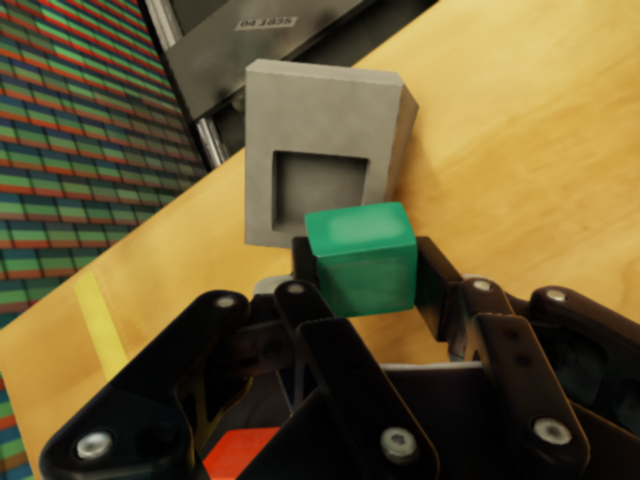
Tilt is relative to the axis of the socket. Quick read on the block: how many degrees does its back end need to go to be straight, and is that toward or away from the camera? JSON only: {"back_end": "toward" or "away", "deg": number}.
{"back_end": "toward", "deg": 13}
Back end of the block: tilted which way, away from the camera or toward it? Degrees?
Away from the camera, 13°
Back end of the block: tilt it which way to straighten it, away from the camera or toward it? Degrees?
Toward the camera, 13°
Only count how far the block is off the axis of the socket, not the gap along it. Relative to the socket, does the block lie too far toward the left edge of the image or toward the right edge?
It lies too far toward the right edge.
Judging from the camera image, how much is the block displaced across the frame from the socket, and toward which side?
15.4 mm toward the right
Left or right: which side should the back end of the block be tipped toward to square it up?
Left
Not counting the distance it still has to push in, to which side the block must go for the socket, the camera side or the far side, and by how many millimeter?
To the camera side, 8.3 mm.
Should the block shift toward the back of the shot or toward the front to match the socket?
Toward the front
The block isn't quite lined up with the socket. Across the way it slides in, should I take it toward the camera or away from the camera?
toward
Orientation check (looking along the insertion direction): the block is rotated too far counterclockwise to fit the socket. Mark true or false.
True
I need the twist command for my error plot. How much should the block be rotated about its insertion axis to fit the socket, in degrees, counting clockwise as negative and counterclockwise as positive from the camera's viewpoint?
-10°
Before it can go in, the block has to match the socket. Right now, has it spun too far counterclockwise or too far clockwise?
counterclockwise
